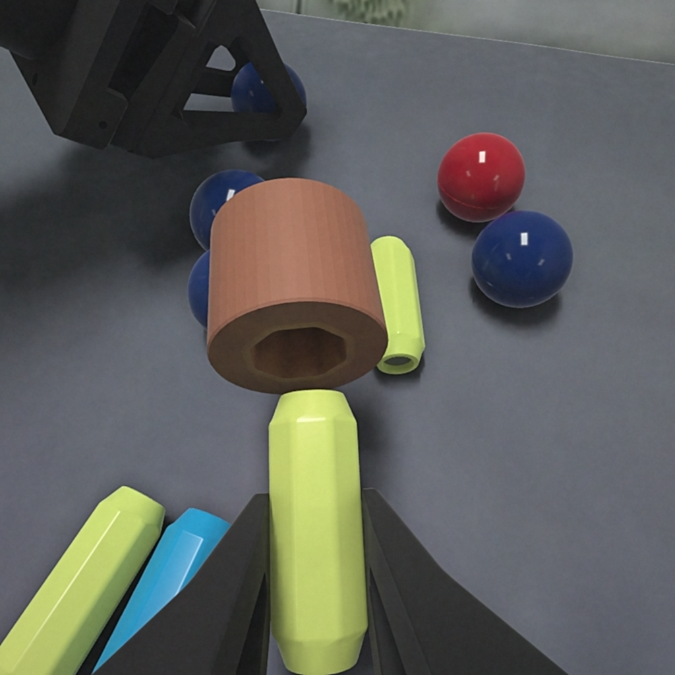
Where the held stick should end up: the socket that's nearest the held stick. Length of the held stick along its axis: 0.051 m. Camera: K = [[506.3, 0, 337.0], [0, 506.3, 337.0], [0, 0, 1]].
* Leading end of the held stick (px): (312, 394)
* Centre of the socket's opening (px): (299, 354)
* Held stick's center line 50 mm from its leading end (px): (320, 655)
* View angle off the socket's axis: 59°
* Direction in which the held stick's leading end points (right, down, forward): [-0.05, -0.96, 0.27]
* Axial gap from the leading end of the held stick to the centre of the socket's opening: 5 mm
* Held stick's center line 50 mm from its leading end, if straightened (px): (337, 668)
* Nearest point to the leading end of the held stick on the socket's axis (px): (301, 376)
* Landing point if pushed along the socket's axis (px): (310, 374)
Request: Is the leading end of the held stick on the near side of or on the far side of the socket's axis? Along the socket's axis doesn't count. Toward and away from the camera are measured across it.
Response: Far side
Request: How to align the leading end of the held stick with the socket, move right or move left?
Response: Left
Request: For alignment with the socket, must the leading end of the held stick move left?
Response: Yes
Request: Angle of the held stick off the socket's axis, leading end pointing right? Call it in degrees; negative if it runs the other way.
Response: 3
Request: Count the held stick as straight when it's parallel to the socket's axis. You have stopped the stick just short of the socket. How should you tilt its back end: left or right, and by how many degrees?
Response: Right, 3°
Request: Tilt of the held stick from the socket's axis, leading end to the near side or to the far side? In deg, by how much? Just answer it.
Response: Near side, 17°
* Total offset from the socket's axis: 9 mm
